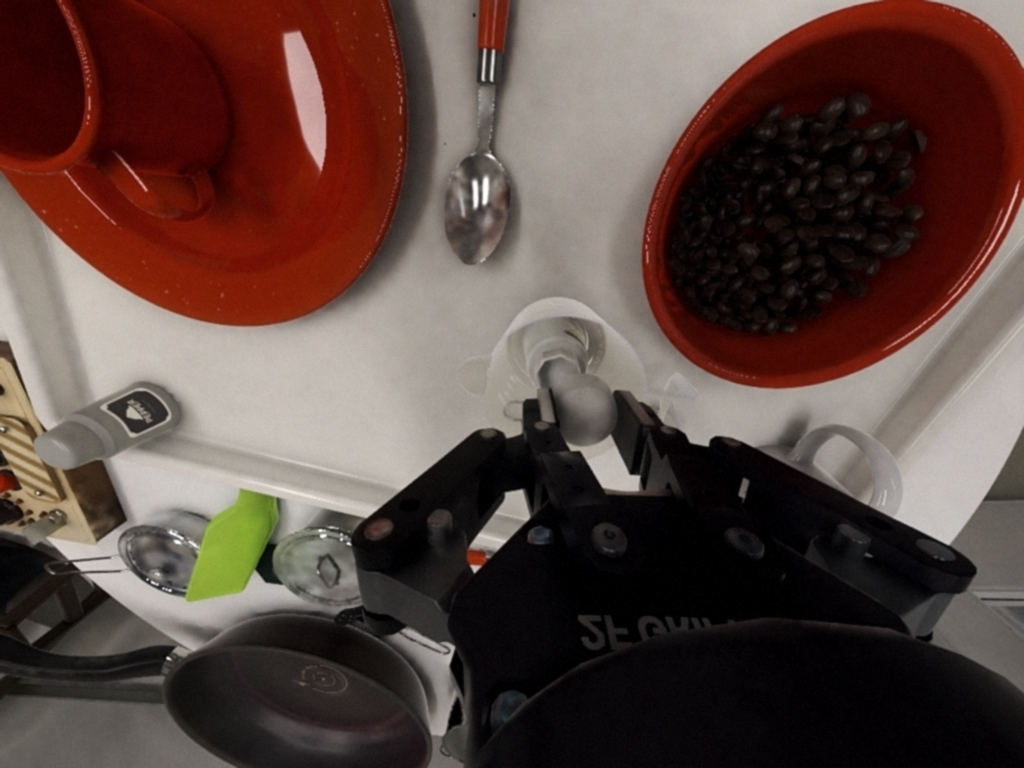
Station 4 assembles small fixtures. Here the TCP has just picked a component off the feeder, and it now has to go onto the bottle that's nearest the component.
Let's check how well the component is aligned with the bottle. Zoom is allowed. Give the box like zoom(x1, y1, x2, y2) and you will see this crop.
zoom(500, 310, 650, 460)
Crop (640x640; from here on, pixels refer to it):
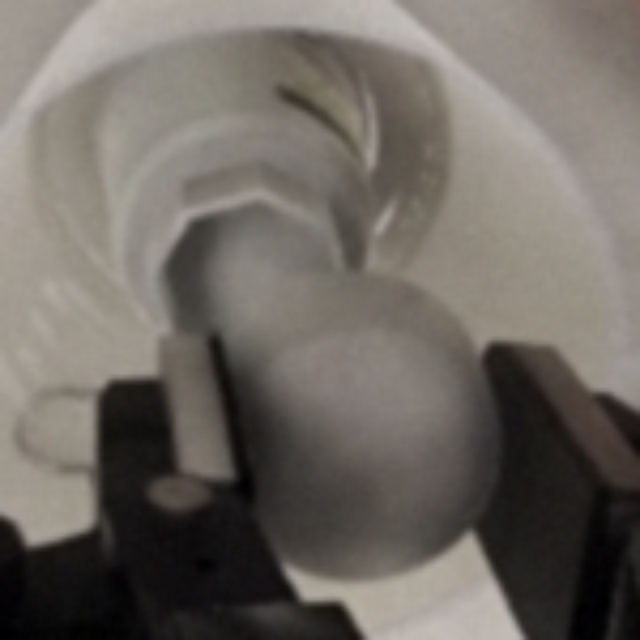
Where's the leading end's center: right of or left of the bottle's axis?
right
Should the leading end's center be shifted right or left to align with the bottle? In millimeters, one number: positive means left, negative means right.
8
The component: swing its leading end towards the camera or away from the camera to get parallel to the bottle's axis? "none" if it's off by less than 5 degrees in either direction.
none
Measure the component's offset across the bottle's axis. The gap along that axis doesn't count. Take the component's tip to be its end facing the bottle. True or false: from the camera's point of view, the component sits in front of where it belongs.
False
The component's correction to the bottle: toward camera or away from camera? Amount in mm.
Toward camera, 4 mm.
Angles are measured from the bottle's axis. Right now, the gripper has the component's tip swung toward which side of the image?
Left
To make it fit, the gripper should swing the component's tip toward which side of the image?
Right
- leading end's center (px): (340, 408)
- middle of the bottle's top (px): (247, 286)
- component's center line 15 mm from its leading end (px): (364, 468)
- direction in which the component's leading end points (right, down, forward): [0.01, -0.35, 0.94]
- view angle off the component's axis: 26 degrees
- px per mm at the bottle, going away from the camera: 7.3
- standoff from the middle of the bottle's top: 28 mm
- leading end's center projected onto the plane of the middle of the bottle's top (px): (319, 308)
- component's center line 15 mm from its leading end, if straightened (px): (354, 476)
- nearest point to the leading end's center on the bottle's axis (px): (258, 384)
